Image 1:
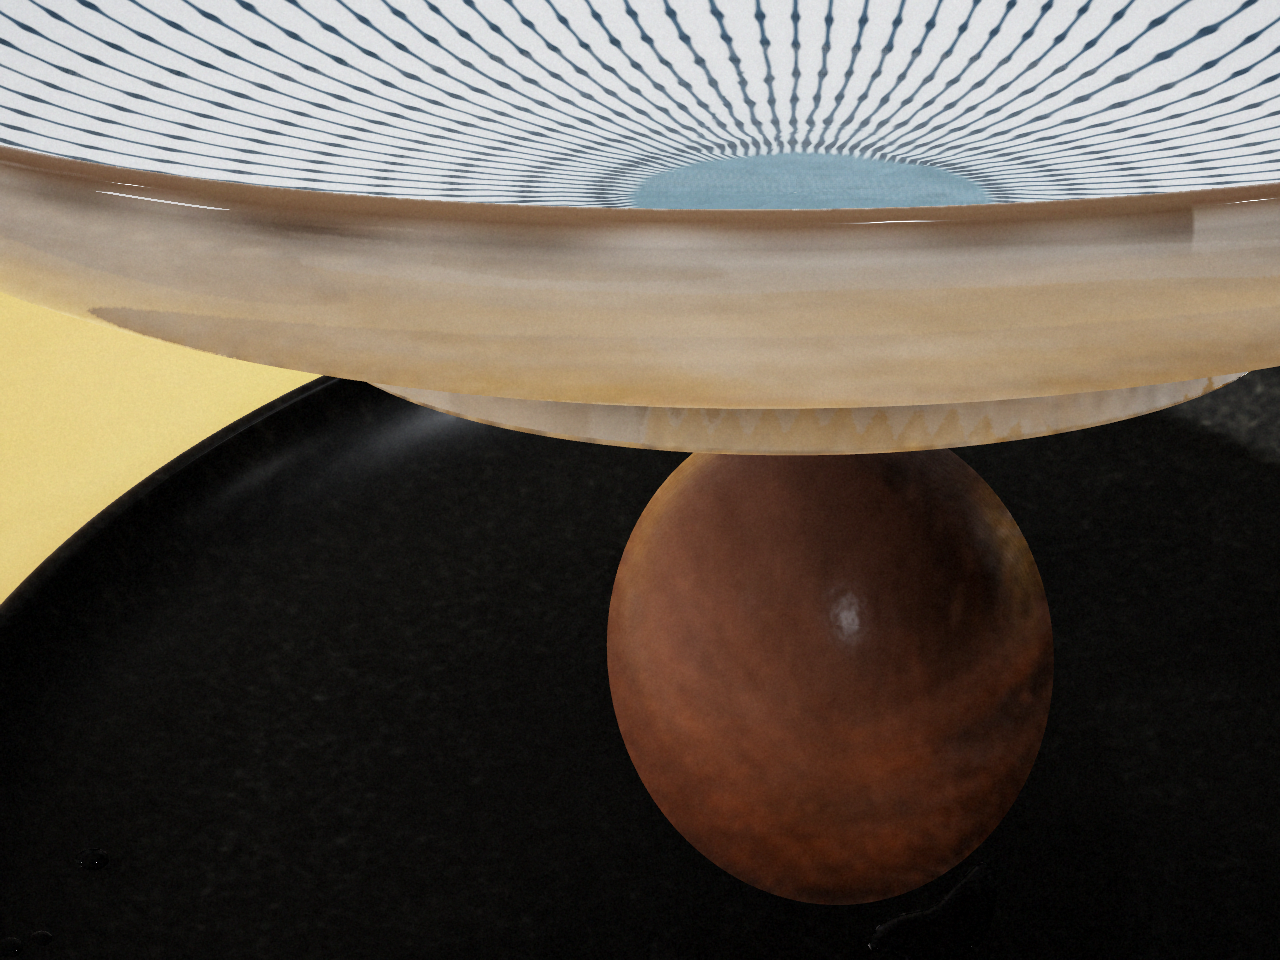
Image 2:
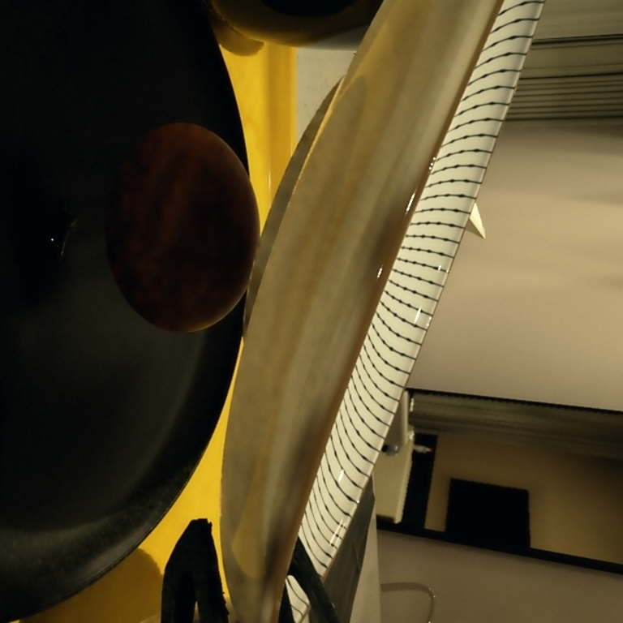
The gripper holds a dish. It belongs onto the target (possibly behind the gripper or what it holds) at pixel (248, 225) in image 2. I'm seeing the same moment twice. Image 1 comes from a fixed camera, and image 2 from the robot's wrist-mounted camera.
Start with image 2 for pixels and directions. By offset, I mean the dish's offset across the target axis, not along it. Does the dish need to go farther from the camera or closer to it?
Closer to the camera, by 2 mm.
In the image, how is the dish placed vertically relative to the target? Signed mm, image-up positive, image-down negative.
-1 mm
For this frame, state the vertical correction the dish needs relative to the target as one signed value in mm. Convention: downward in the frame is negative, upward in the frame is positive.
+1 mm
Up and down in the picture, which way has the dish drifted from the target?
Down
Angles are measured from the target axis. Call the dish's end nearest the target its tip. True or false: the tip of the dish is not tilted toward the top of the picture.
False
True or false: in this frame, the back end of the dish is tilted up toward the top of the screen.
False
